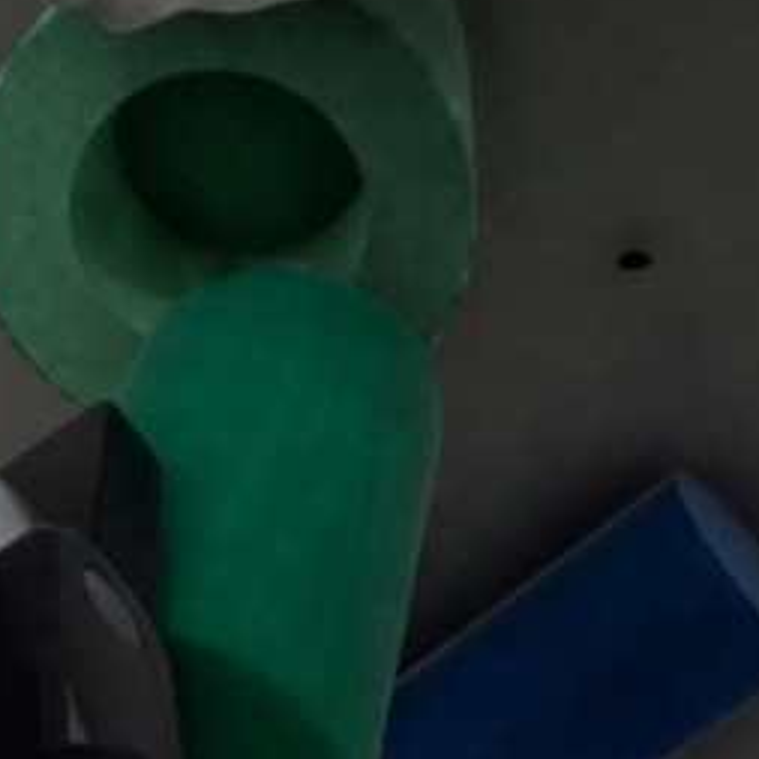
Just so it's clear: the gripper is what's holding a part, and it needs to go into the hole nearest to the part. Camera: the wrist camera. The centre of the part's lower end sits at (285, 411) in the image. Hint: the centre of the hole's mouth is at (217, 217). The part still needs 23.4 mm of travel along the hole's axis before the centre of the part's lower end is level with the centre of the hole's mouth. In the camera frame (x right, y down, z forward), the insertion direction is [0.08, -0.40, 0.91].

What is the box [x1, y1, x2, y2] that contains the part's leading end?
[131, 265, 442, 547]

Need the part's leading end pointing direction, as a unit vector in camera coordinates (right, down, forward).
[0.16, -0.45, 0.88]

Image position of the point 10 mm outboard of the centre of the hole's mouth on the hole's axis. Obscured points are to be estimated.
(207, 248)

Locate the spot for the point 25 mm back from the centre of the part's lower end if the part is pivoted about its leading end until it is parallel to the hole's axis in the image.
(264, 531)

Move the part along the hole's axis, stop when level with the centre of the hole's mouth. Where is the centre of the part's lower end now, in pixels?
(300, 322)

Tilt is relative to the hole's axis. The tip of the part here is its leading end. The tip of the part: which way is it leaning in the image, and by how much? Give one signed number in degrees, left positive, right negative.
-4°

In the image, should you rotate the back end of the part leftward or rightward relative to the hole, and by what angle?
Rightward, 4°

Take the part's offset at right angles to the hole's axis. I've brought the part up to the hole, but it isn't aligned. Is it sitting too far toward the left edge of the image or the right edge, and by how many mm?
The right edge, 11 mm

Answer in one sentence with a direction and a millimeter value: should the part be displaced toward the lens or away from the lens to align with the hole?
It should be displaced 9 mm toward the lens.

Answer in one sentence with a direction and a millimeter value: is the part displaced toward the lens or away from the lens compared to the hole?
It is displaced 9 mm away from the lens.

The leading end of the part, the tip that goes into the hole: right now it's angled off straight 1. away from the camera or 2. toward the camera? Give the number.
2

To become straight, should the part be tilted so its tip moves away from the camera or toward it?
It should be tilted so its tip moves away from the camera.
